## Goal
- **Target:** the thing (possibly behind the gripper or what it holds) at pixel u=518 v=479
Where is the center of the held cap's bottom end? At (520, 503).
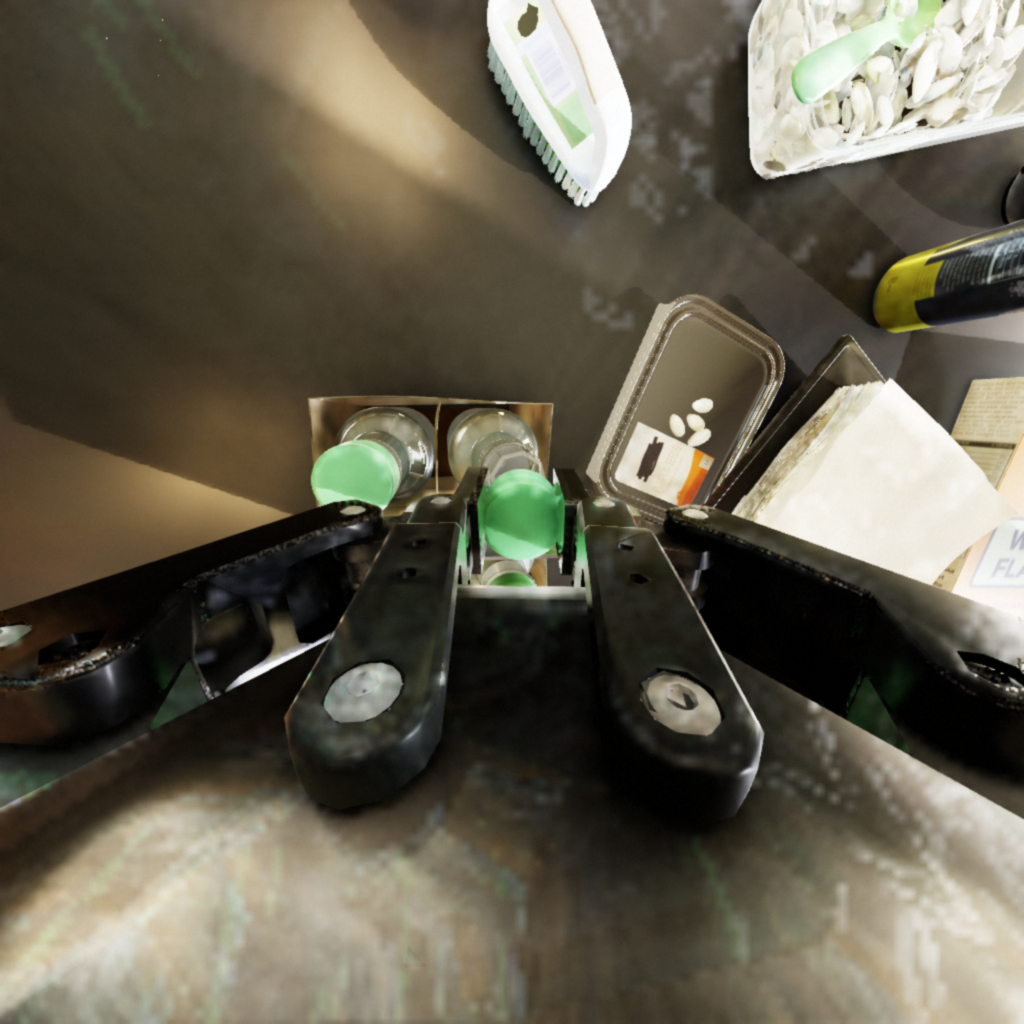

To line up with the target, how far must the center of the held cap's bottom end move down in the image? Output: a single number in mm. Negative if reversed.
-7.7
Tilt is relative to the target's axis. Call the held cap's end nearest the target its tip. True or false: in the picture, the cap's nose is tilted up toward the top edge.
True
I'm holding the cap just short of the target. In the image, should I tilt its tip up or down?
Down
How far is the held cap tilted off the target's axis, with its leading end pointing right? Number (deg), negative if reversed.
10.9
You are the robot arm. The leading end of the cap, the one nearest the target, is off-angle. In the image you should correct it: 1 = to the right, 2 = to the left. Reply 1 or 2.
2
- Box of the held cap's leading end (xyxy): [484, 468, 557, 536]
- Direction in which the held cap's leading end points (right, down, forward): [0.01, -0.36, 0.93]
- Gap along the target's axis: 5.2 mm
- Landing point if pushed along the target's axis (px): (517, 500)
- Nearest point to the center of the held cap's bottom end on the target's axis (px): (521, 482)
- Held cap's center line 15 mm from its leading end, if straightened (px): (530, 516)
